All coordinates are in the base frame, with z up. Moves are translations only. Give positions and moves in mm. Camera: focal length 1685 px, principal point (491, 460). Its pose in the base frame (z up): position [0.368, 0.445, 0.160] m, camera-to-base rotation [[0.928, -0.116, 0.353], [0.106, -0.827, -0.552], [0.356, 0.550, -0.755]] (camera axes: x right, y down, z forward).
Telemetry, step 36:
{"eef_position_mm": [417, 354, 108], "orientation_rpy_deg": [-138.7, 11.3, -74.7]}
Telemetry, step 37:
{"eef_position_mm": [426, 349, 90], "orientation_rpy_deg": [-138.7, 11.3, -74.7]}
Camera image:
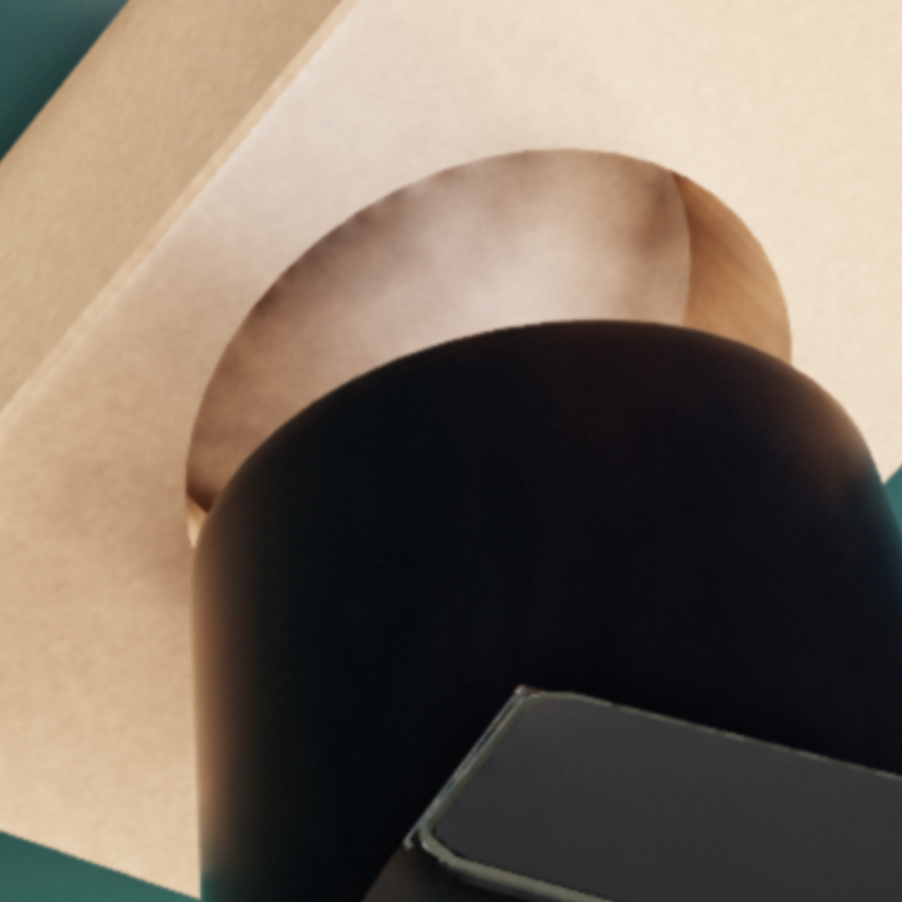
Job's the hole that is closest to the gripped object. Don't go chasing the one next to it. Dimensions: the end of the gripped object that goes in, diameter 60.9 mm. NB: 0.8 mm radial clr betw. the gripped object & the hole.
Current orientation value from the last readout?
[-138.7, 11.3, -74.7]
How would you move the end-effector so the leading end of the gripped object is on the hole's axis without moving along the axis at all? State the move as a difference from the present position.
[4, 0, 0]
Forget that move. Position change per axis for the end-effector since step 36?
[9, -5, -18]
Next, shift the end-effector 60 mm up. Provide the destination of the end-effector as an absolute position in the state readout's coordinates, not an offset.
[426, 349, 150]
